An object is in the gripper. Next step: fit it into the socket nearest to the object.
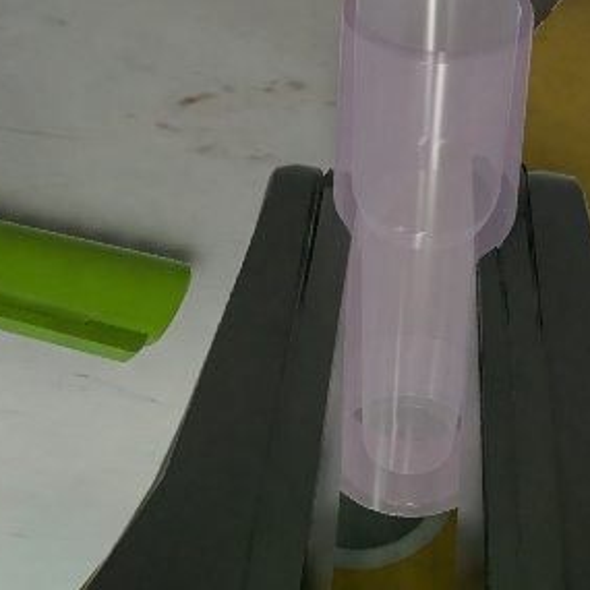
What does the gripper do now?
Tilt the object's tail end 3° to the left and 28° toward the bottom of the picture, pivoting on its leading end. Shift the object 3.9 mm to the left. Then guide it straight in.
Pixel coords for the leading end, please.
[407, 450]
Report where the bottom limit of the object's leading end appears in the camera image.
[410, 519]
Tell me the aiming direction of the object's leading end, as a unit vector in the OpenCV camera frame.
[-0.03, 0.78, 0.62]
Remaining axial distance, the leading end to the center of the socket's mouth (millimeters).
Can't tell exactly when looking along the axis: probably 0 to 8 mm. A side view would help.
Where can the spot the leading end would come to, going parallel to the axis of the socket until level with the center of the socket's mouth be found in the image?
[407, 466]
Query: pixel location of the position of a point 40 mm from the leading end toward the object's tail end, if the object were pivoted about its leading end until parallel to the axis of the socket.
[410, 270]
